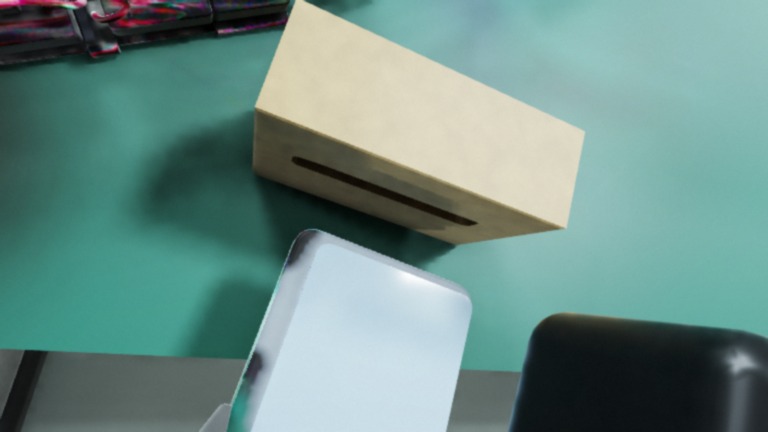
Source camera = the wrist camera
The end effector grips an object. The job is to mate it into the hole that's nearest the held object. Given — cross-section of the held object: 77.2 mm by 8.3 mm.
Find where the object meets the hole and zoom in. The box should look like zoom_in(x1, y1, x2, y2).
zoom_in(190, 72, 550, 432)
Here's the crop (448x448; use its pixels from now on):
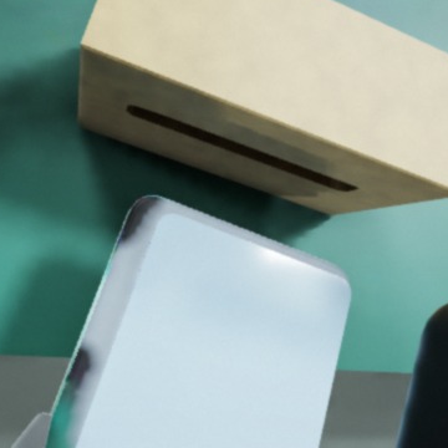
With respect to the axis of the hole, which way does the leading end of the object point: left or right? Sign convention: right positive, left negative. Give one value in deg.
1
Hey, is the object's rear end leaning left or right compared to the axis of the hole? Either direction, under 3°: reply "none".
none
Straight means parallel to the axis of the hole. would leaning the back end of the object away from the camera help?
yes
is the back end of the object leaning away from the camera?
no
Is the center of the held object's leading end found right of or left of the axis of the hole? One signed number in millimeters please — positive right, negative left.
9
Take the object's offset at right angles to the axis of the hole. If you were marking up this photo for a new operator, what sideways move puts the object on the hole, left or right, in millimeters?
Left, 9 mm
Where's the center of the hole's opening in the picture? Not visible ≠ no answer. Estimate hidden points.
[245, 151]
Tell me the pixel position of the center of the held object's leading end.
[249, 232]
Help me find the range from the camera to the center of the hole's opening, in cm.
17.8 cm
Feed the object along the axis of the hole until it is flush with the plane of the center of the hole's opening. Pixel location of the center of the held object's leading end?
[270, 160]
